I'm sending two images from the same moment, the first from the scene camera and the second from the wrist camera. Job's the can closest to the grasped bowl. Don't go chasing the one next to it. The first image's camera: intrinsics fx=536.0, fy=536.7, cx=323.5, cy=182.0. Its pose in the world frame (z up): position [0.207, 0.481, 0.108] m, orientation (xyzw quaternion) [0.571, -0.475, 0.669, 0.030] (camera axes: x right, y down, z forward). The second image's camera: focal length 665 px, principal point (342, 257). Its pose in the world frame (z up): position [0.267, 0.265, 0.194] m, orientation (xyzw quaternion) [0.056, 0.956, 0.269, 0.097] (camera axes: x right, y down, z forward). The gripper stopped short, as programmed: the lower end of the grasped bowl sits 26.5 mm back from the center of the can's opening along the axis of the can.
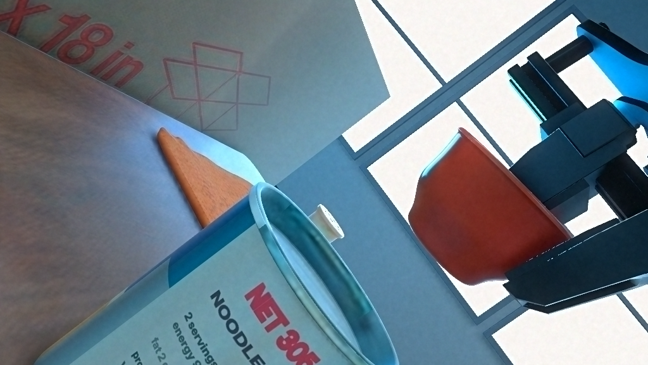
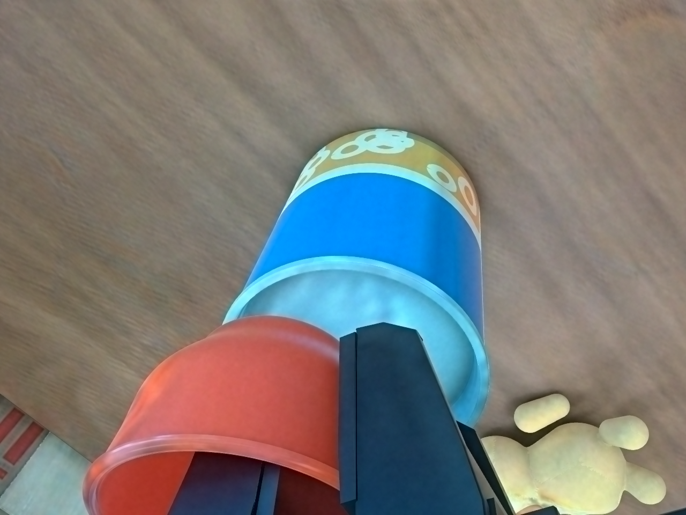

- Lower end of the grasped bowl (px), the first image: (436, 252)
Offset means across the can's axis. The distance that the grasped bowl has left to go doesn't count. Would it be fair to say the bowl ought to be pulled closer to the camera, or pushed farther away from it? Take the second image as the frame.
pushed
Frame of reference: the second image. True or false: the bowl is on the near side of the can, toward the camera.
True
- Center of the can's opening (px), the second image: (349, 377)
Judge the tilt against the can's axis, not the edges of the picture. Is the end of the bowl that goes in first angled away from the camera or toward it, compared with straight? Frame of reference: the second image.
toward
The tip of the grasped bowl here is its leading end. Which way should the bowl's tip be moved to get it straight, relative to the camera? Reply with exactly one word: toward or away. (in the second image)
away
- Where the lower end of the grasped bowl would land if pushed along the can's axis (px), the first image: (368, 302)
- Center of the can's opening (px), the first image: (330, 274)
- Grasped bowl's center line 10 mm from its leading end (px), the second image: (271, 410)
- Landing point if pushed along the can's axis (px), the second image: (311, 282)
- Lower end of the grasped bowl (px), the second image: (282, 364)
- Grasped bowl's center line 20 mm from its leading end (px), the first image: (485, 209)
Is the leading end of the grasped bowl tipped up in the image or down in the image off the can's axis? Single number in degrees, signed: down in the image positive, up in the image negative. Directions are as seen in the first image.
+6
